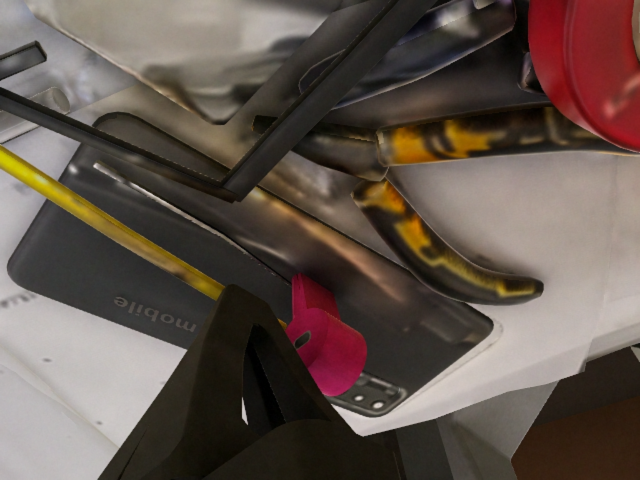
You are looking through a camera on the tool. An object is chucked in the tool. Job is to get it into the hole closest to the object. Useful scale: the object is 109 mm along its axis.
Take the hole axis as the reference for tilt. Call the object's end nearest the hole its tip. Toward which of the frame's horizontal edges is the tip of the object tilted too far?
Toward the bottom edge
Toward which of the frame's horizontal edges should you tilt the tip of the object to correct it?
Toward the top edge
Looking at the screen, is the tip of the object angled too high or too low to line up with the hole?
Too low
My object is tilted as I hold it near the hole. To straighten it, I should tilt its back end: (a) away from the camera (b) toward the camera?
b
